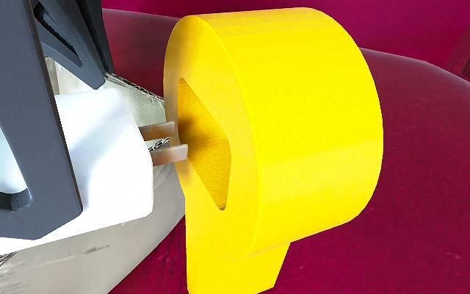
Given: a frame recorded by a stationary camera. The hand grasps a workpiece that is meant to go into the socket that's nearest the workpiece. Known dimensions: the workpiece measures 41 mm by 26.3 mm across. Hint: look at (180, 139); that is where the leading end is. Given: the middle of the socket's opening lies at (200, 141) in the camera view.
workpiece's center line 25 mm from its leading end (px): (104, 154)
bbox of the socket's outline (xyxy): [177, 71, 233, 219]

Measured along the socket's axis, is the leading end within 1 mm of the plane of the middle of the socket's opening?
no
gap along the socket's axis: 7 mm
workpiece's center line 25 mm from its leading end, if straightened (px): (104, 154)
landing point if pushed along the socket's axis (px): (200, 135)

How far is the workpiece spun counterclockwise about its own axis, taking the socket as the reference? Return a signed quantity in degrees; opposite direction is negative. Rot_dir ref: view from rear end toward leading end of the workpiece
-4

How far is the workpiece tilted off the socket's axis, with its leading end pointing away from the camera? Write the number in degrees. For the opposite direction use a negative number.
0

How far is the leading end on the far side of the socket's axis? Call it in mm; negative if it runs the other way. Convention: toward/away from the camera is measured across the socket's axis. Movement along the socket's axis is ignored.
-1
